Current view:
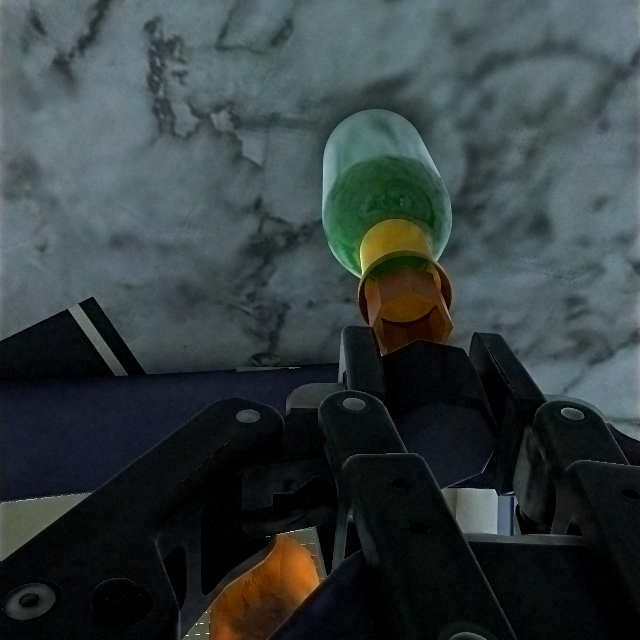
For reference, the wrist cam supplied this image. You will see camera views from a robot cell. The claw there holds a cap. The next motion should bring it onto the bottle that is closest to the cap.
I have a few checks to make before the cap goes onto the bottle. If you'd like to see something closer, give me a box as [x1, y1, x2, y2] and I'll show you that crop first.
[290, 200, 560, 470]
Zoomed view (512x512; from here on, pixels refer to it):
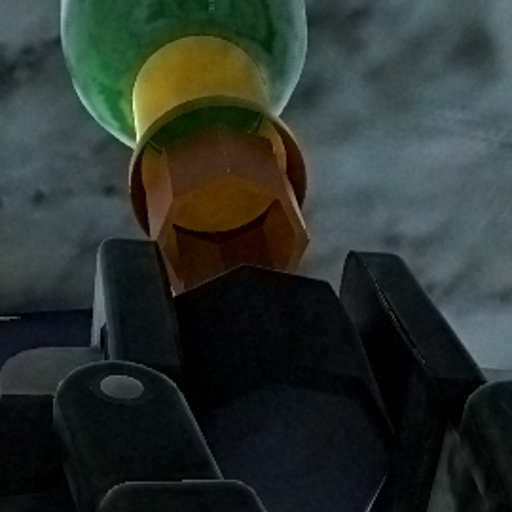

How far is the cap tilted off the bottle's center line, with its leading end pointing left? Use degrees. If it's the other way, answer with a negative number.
1

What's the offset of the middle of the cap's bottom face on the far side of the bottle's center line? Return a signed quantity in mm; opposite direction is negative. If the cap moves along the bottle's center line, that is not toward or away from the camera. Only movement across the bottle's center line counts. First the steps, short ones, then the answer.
Leading end at (249, 349), bottle at (231, 245)
Gap along the axis ≈ 28.3 mm
Pushed straight on, it lands at (225, 240)
Its miss has a component of 6.4 px toward the camera
Scale that way ≈ 6.25 px/mm
Offset = 6.4 / 6.25 = 1.0 mm
Final answer: -1.0

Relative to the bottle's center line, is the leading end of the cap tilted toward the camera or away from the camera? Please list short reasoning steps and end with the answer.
Leading end at (249, 349)
20 mm back along its center line: (276, 459)
If it were straight, that would be at (271, 449)
The difference has a component of 10.9 px away from the camera
At about 7.42 px/mm, that's 10.9 / 7.42 = 1.5 mm
Its back end leans asin(1.5 / 20) = 4° that way, so its leading end points toward the camera
Final answer: toward
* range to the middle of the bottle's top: 19.0 cm
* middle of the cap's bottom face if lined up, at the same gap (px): (255, 355)
